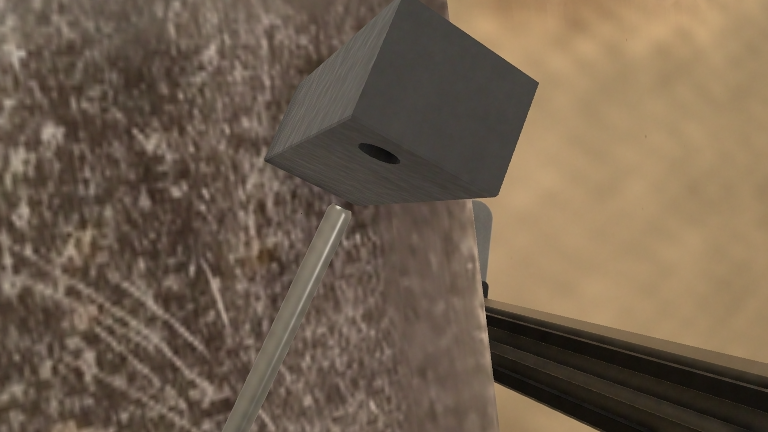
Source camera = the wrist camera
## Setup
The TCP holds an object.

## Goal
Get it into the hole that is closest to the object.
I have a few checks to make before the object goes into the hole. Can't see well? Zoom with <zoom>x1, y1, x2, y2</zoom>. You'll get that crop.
<zoom>220, 80, 500, 360</zoom>
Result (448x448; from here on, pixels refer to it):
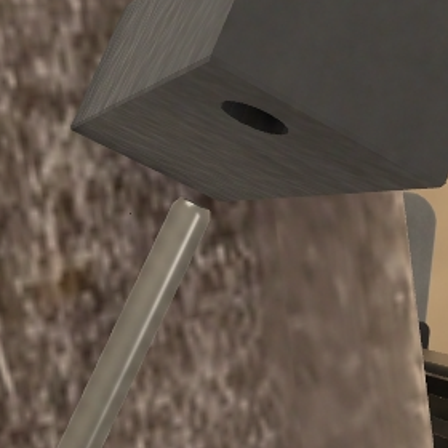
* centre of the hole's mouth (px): [254, 118]
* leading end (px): [195, 203]
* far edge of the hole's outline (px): [250, 127]
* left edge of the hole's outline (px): [220, 103]
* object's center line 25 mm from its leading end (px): [101, 401]
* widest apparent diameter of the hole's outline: 74 px
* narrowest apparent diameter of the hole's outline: 20 px
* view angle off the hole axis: 74 degrees
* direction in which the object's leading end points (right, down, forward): [0.43, -0.90, -0.05]
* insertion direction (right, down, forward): [0.37, -0.91, 0.17]
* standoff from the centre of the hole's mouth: 11.0 mm
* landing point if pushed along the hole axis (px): [232, 116]
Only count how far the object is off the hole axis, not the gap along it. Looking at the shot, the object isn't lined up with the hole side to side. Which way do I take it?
Right
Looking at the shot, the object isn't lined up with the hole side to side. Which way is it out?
Left
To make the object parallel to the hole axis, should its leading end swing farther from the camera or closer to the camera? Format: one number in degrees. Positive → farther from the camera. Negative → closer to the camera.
13
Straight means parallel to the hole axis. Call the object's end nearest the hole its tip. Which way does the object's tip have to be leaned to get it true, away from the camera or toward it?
Away
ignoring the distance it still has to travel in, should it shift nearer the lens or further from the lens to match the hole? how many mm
nearer the lens, 2.8 mm
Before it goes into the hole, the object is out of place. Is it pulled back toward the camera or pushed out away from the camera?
Pushed out
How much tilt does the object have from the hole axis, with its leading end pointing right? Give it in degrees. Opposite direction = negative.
3
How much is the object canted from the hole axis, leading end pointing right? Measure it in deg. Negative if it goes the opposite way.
3
